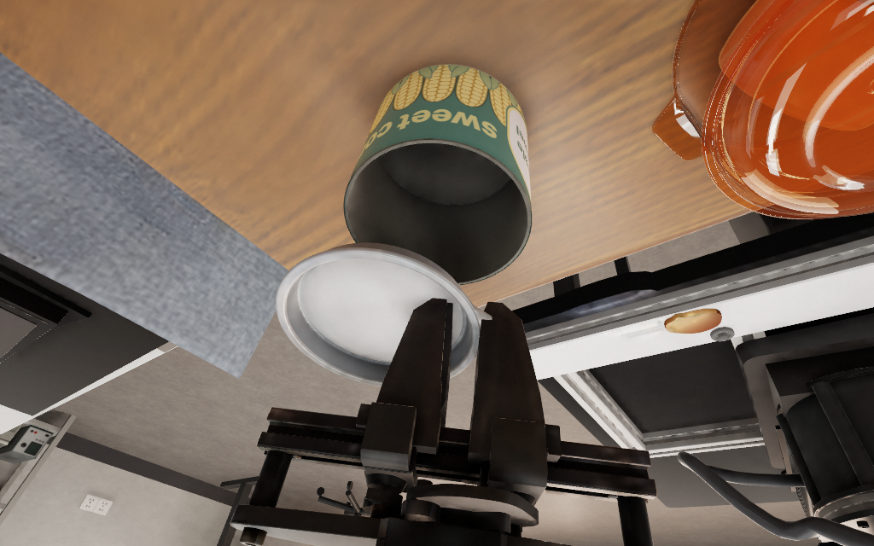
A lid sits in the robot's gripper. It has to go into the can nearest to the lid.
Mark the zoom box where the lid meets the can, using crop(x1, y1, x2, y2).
crop(180, 10, 660, 490)
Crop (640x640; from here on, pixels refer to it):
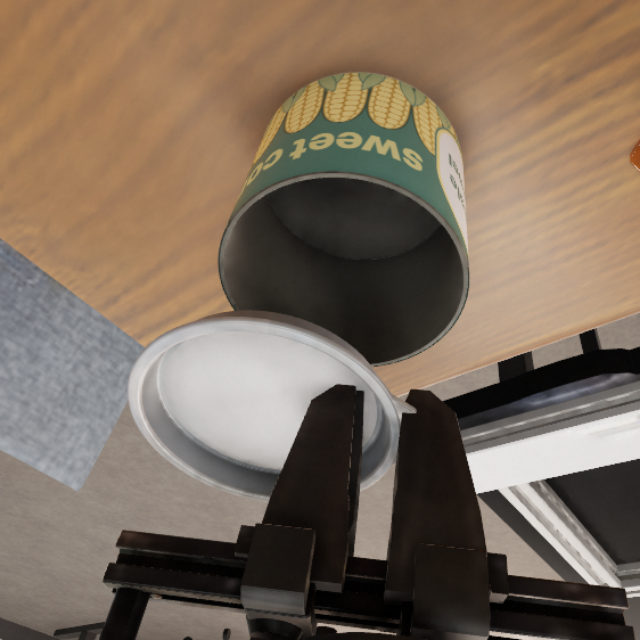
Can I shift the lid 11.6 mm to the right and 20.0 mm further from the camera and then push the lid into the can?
Not yet. That move goes the wrong way. Swing the lid's tail end 5° further from the camera, pivoting on its leading end. Shift the lid 11.6 mm to the right and 20.0 mm nearer to the camera. Then push it straight in.
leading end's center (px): (271, 401)
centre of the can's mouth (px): (342, 284)
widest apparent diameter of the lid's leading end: 237 px
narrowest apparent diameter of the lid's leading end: 155 px
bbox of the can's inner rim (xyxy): [224, 177, 463, 363]
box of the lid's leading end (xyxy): [155, 309, 388, 471]
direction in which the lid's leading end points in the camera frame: [0.12, -0.67, 0.73]
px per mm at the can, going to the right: 3.9
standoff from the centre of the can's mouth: 26.4 mm
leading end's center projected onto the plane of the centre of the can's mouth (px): (289, 327)
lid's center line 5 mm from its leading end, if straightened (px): (267, 417)
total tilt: 5°
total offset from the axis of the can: 23.2 mm
